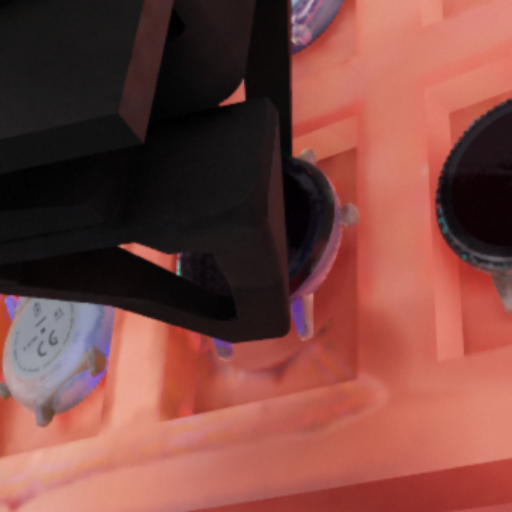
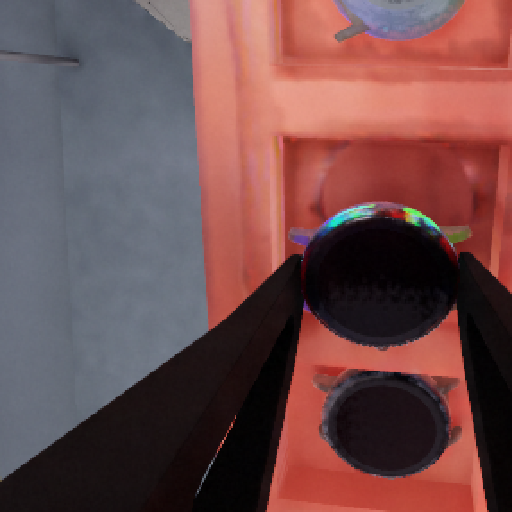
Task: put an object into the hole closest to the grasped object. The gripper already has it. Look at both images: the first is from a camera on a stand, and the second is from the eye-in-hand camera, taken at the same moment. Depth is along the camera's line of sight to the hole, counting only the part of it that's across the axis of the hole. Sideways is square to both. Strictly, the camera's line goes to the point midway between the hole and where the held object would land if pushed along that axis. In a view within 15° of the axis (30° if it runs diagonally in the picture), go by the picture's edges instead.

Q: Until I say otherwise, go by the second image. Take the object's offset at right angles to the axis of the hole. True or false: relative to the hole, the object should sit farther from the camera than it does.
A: False

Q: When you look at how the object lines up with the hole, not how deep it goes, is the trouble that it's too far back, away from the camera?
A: Yes

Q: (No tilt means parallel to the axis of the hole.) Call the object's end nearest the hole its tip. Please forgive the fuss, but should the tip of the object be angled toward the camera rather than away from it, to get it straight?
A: No

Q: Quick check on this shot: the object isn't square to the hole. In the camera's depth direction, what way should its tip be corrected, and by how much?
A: Away from the camera, 3°

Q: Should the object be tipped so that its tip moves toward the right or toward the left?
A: Its tip should move toward the right.

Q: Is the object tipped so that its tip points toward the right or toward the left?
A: Its tip points toward the left.
